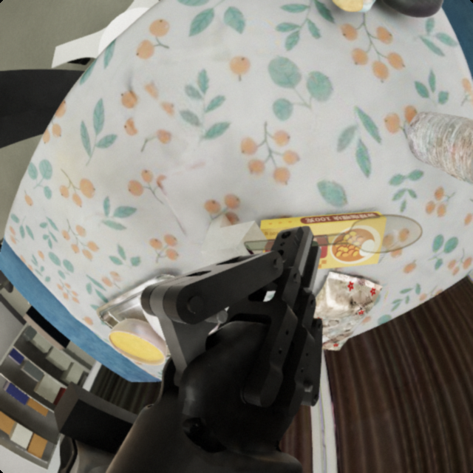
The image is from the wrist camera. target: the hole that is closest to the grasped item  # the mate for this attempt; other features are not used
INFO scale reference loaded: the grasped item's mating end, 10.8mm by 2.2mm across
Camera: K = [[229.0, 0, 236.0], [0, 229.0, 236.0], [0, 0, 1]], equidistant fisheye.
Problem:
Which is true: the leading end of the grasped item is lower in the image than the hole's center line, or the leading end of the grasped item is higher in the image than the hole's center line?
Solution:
higher
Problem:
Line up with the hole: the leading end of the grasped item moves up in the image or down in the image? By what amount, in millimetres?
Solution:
down, 4.7 mm
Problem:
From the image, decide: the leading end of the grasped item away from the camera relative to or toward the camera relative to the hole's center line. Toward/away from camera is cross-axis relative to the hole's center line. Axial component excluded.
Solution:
toward
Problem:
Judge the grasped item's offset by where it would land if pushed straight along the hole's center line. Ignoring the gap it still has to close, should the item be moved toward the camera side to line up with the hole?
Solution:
No
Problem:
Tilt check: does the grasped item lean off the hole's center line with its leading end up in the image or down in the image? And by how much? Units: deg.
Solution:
up, 1.0°
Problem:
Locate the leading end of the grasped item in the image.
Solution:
[245, 246]
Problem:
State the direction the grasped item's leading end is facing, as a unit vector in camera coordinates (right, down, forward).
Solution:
[-0.68, 0.09, 0.72]
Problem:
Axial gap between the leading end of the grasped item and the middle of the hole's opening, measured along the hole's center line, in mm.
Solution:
0.2 mm
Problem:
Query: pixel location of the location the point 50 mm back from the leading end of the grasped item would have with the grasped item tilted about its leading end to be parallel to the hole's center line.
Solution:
[296, 240]
